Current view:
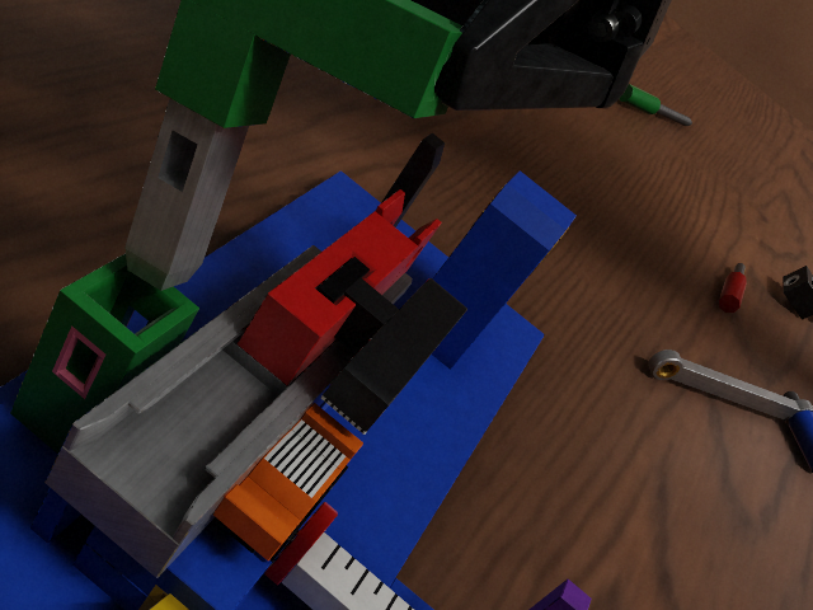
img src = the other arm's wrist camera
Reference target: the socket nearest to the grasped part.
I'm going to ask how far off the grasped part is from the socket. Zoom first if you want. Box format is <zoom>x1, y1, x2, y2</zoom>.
<zoom>0, 40, 360, 400</zoom>
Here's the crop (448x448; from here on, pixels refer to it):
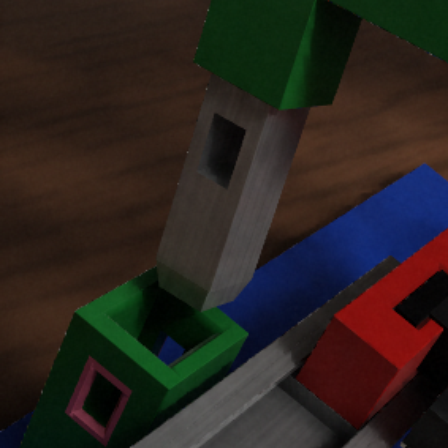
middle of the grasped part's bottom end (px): (196, 294)
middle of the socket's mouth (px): (165, 322)
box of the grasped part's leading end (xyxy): [155, 274, 236, 314]
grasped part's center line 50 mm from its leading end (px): (270, 64)
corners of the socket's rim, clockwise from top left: (106, 312), (161, 281), (221, 330), (170, 365)
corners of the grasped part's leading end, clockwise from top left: (155, 286), (192, 274), (236, 301), (200, 314)
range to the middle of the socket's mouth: 23.3 cm
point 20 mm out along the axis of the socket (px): (199, 252)
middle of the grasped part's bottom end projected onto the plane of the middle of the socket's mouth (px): (188, 309)

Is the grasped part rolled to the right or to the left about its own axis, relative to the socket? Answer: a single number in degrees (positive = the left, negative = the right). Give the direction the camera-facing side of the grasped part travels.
4.7

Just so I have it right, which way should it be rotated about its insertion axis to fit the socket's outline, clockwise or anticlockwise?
Anticlockwise

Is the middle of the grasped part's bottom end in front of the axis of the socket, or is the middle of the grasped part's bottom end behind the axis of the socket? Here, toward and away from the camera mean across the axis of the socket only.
behind

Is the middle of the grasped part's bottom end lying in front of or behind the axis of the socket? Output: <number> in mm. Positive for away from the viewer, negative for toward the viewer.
6

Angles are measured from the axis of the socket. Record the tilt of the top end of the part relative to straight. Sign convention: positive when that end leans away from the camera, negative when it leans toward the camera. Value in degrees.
14.4°

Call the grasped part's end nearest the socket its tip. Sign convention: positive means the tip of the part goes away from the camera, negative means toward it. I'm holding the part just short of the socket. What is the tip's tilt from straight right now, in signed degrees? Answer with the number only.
-14.4
